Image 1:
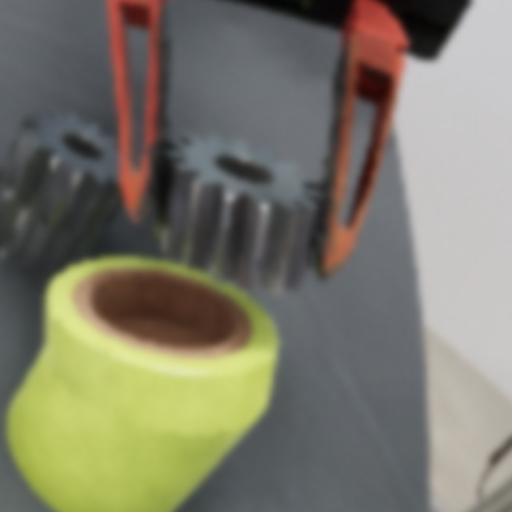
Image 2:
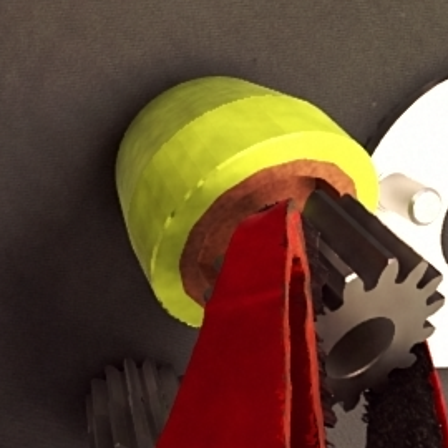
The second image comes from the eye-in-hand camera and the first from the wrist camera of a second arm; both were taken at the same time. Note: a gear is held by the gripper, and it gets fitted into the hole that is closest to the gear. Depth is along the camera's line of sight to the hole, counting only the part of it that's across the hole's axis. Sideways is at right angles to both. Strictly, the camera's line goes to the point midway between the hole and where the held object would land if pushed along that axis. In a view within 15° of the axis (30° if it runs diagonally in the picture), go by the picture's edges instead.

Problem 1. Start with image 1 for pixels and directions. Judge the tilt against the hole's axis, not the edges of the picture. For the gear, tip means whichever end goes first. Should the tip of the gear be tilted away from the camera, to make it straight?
No

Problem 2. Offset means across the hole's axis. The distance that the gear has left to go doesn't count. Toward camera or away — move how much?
3.3 mm away from the camera.

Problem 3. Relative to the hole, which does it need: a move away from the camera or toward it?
away

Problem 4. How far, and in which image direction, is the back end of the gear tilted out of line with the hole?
4.3° to the right

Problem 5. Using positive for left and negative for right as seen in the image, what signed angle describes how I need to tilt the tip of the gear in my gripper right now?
-4.3°

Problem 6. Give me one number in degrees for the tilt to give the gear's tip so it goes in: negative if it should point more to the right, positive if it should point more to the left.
-4.3°

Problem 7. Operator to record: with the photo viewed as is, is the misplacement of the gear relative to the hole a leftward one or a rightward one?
Rightward

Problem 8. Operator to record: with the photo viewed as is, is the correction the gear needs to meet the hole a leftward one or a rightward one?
Leftward

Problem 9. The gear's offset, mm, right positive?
17.6 mm
